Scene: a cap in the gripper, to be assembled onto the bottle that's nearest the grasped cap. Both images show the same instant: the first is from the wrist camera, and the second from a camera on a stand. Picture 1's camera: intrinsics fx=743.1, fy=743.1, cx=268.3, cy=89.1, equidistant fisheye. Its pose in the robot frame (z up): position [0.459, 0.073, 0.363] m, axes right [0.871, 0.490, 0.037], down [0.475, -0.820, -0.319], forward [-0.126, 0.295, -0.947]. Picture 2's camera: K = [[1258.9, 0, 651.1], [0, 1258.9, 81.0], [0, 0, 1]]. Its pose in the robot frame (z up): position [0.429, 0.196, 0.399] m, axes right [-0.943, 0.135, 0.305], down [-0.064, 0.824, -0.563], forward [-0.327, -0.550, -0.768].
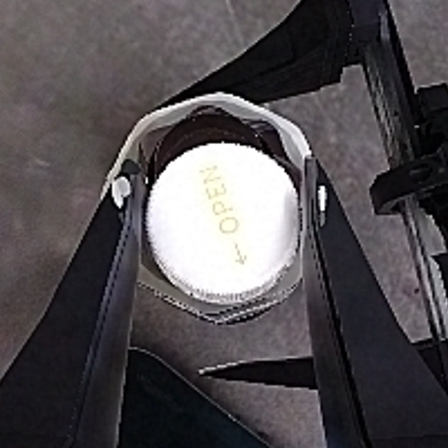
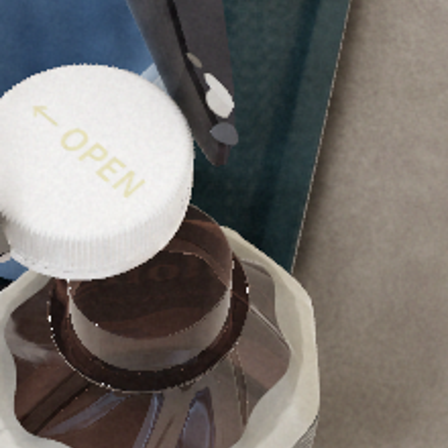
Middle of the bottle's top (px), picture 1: [210, 166]
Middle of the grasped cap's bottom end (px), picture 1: [224, 232]
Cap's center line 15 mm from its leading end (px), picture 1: [223, 216]
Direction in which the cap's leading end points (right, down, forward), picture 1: [-0.04, 0.39, 0.92]
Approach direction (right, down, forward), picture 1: [-0.04, 0.32, 0.95]
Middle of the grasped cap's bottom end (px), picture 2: [88, 191]
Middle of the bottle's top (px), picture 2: [151, 265]
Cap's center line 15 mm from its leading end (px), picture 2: [87, 147]
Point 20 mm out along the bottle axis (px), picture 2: [151, 203]
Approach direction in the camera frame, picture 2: [-0.30, 0.56, 0.77]
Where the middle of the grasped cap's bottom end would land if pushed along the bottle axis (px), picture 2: [88, 200]
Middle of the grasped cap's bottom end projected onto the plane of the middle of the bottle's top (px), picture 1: [224, 234]
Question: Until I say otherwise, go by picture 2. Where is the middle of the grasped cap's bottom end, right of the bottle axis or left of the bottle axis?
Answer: Left
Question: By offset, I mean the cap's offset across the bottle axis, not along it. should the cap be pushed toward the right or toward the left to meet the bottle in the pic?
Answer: toward the right
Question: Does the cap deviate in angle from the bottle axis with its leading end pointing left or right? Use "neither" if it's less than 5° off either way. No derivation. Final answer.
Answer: neither
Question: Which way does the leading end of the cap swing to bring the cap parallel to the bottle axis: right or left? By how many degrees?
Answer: Right, 1°
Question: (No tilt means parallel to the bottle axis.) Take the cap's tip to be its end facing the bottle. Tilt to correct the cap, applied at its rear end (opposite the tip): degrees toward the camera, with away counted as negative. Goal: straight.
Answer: -4°
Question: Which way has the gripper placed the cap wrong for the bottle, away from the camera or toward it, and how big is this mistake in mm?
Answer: Away from the camera, 12 mm.
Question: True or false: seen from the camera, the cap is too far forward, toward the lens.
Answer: False
